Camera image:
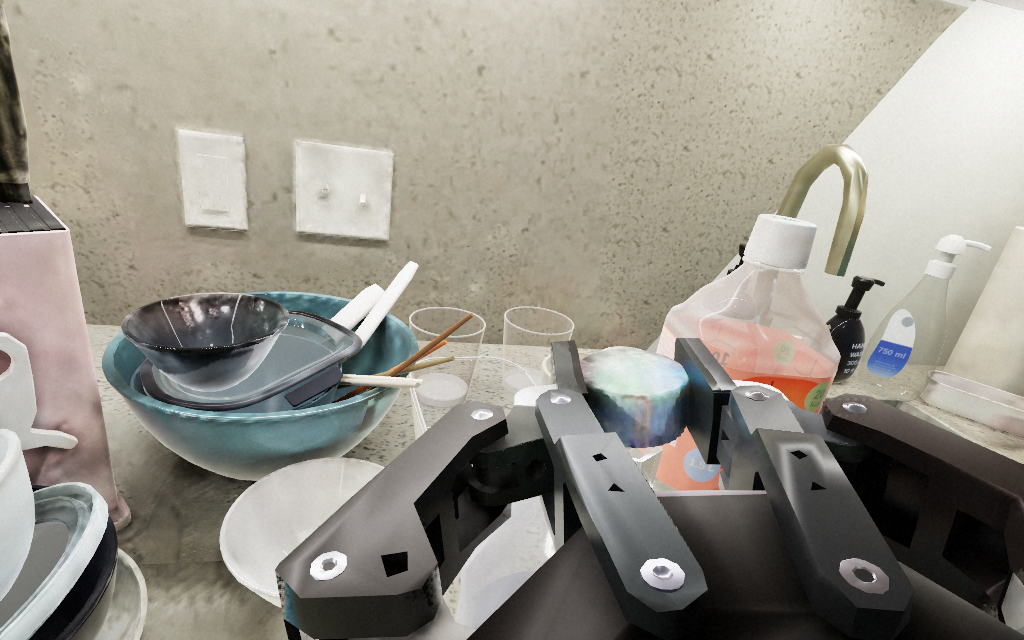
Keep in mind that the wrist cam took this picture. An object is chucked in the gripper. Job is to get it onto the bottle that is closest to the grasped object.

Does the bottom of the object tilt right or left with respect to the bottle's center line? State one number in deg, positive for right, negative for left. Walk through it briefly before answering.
Bottom at (628, 417)
10 mm back along its center line: (630, 388)
If it were straight, that would be at (635, 388)
The difference has a component of 5.7 px left
At about 3.46 px/mm, that's 5.7 / 3.46 = 1.6 mm
Its back end leans asin(1.6 / 10) = 9° that way, so its bottom points right
So: 9
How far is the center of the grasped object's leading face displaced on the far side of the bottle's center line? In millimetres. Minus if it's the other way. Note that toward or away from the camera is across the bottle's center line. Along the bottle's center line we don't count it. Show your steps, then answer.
Bottom at (628, 417), bottle at (617, 433)
Gap along the axis ≈ 5.3 mm
Pushed straight on, it lands at (624, 432)
Its miss has a component of 3.0 px away from the camera
Scale that way ≈ 1.68 px/mm
Offset = 3.0 / 1.68 = 1.8 mm
So: 1.8
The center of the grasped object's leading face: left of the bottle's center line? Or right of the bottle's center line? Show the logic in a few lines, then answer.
Bottom at (628, 417), bottle at (617, 433)
Gap along the axis ≈ 5.3 mm
Pushed straight on, it lands at (624, 432)
Its miss has a component of 6.8 px right
Scale that way ≈ 3.36 px/mm
Offset = 6.8 / 3.36 = 2.0 mm
So: right
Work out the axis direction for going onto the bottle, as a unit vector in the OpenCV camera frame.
[-0.14, 0.92, 0.37]
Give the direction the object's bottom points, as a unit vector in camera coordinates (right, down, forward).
[0.02, 0.94, 0.35]
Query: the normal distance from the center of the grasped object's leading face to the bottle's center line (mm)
2.7 mm
